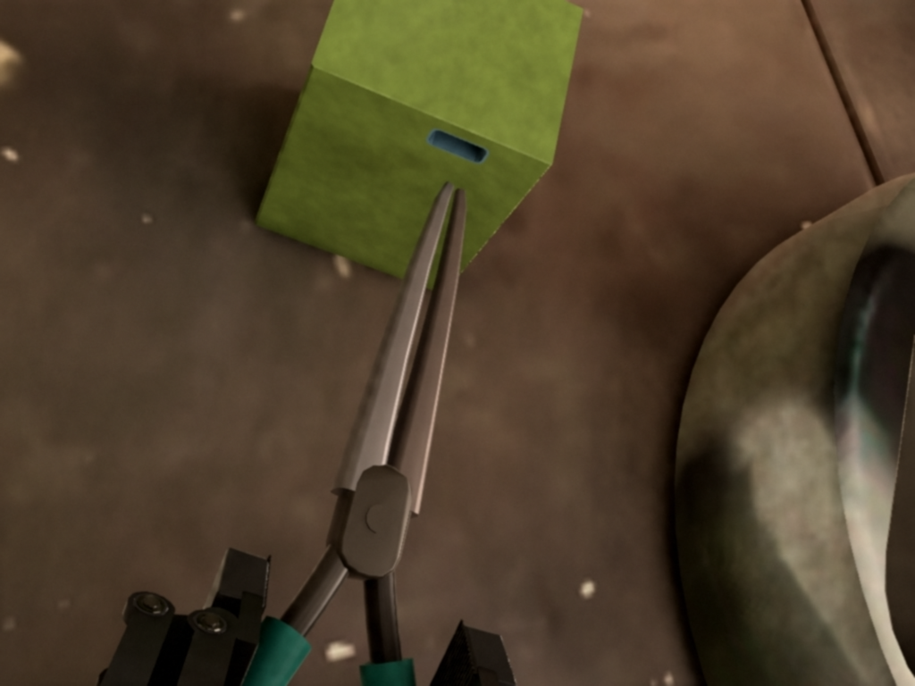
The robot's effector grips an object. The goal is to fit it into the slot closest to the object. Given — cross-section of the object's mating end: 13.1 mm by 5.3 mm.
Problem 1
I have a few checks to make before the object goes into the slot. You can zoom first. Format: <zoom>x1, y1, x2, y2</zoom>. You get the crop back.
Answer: <zoom>350, 80, 600, 330</zoom>
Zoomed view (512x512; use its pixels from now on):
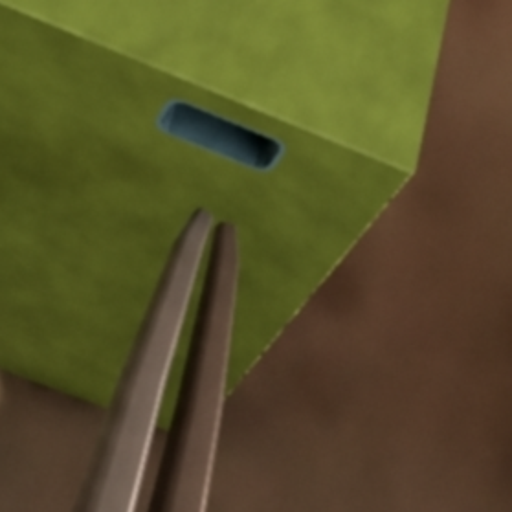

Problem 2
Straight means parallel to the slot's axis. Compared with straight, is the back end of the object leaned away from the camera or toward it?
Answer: Away from the camera

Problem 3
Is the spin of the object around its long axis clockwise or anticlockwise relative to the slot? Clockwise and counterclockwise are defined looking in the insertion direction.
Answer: clockwise

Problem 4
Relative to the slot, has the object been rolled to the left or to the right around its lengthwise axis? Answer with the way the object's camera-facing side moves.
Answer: right

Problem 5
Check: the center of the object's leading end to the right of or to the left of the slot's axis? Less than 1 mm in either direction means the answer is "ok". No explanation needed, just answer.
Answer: right

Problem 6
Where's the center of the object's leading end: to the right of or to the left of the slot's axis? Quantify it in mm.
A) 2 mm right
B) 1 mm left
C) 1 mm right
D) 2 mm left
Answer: A

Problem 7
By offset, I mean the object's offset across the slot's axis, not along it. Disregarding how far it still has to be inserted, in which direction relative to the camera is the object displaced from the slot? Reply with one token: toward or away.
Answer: away

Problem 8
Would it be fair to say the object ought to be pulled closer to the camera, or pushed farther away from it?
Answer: pulled

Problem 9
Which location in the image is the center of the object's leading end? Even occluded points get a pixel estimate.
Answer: (214, 220)

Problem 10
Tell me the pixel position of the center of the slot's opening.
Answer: (220, 135)

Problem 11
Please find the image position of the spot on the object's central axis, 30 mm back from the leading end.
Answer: (161, 436)

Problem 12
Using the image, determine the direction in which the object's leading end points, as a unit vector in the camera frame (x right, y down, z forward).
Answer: [0.20, -0.89, 0.42]

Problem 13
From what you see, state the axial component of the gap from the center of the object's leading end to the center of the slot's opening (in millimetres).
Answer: 6 mm

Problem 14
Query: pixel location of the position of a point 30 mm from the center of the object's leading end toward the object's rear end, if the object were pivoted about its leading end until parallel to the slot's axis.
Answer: (160, 432)

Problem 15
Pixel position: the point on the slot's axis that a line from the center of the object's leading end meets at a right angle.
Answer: (209, 178)

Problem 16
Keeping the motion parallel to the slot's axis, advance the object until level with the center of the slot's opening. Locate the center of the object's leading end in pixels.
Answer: (224, 178)
